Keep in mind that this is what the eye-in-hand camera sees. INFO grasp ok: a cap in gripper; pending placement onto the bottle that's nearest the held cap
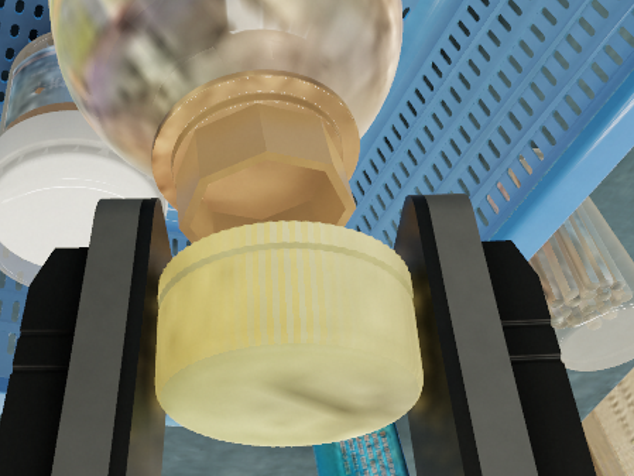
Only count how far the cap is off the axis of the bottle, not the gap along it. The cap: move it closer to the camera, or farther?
Farther

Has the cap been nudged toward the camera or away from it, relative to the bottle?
Toward it

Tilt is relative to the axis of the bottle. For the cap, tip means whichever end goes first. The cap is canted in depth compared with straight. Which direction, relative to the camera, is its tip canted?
Toward the camera

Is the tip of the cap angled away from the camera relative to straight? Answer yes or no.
no

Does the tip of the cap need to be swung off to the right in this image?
No.

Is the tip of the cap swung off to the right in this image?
Yes.
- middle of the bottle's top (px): x=269, y=217
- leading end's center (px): x=285, y=292
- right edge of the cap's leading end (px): x=411, y=283
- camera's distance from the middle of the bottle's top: 10.7 cm
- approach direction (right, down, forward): [-0.15, -0.70, 0.70]
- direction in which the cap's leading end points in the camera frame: [-0.03, -0.80, 0.60]
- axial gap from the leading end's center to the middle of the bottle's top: 16.8 mm
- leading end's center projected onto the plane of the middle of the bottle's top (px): x=266, y=195
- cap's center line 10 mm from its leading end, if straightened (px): x=298, y=362
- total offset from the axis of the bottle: 4.5 mm
